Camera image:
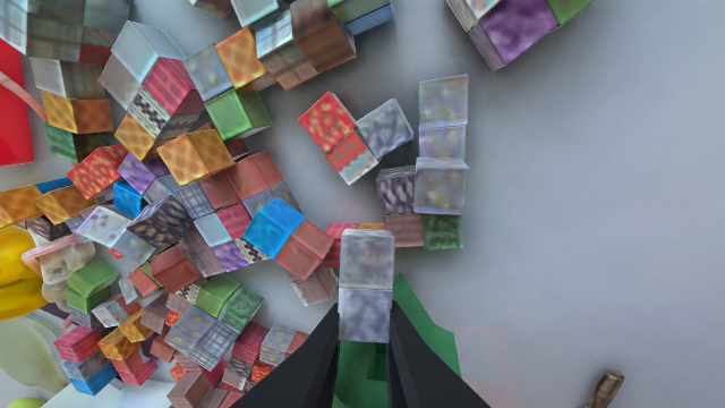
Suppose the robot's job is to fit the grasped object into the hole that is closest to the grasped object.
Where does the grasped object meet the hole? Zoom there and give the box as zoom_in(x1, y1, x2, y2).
zoom_in(210, 128, 490, 408)
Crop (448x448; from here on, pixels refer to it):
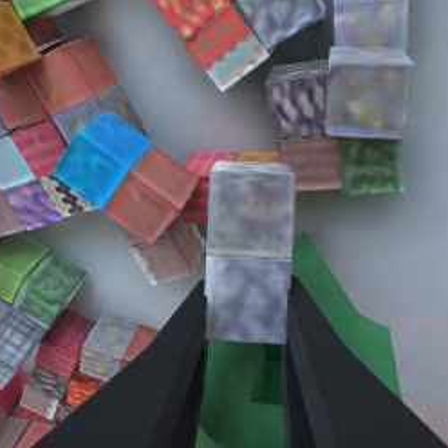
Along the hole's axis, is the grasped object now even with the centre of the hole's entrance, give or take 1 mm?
no
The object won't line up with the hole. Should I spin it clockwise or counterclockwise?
Spin it 10° clockwise.
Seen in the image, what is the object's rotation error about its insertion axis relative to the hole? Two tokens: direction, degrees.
anticlockwise 10
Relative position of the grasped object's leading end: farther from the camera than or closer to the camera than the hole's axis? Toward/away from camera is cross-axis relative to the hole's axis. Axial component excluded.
closer
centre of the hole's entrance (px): (295, 366)
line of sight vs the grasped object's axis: 63°
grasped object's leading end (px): (245, 322)
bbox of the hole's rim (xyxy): [250, 331, 336, 411]
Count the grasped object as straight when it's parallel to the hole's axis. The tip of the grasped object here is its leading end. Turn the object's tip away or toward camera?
away
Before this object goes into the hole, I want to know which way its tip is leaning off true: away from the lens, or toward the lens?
Toward the lens
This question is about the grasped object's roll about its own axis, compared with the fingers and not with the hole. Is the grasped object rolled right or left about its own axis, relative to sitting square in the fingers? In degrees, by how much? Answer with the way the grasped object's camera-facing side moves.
right, 1°
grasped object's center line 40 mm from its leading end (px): (252, 167)
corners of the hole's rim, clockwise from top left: (261, 331), (334, 336), (336, 411), (250, 402)
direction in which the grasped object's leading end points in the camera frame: [-0.04, 1.00, 0.02]
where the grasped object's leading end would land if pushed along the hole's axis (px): (253, 375)
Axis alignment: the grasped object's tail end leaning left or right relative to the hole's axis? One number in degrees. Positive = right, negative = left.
9
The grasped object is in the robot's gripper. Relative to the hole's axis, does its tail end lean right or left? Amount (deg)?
right, 9°
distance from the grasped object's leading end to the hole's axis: 11.8 mm
